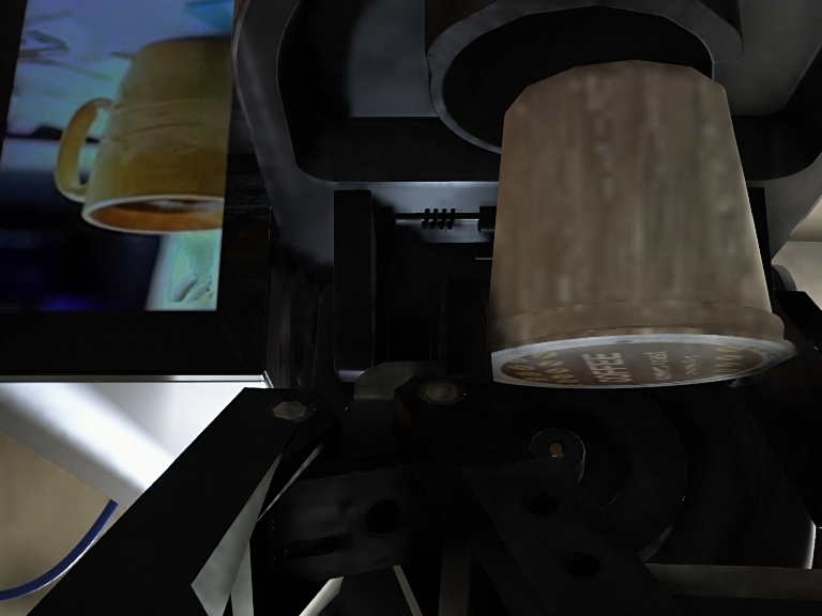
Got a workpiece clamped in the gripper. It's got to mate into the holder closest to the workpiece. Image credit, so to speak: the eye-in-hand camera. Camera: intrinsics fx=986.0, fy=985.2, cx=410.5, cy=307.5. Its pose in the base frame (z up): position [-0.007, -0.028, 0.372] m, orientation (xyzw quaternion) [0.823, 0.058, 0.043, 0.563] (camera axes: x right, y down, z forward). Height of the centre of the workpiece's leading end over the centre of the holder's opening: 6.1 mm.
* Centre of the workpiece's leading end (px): (614, 108)
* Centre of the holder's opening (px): (574, 87)
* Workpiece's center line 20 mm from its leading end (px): (620, 220)
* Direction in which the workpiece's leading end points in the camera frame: [-0.01, -0.98, 0.22]
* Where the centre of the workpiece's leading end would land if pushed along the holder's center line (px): (611, 77)
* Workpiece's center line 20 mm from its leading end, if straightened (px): (623, 214)
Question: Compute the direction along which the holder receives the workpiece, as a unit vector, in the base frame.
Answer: [0.00, 0.00, -1.00]
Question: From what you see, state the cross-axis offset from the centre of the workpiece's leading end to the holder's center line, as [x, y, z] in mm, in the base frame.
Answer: [-5.3, -3.8, 0.0]
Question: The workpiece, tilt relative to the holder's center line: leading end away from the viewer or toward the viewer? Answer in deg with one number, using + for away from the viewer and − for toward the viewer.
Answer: -8
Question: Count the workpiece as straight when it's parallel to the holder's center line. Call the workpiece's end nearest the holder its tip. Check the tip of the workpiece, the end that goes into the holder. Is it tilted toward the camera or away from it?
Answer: Toward the camera
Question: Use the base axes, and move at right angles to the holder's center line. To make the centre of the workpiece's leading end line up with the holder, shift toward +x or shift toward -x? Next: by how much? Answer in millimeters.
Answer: 5.3 mm -x
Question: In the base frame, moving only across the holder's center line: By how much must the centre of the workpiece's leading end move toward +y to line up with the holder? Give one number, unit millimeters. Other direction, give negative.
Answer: -3.8
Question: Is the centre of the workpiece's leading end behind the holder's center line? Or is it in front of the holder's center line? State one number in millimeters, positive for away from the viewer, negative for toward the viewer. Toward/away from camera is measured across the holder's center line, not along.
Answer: -1.7
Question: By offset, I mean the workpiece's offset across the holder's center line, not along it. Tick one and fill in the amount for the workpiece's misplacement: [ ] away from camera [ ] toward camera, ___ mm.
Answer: Toward camera, 1.7 mm
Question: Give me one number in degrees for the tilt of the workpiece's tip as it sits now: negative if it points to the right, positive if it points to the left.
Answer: -2°
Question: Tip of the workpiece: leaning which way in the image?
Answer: Right
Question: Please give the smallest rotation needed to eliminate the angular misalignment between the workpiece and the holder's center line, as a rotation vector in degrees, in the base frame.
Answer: [-8, -1, 0]
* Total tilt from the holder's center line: 8°
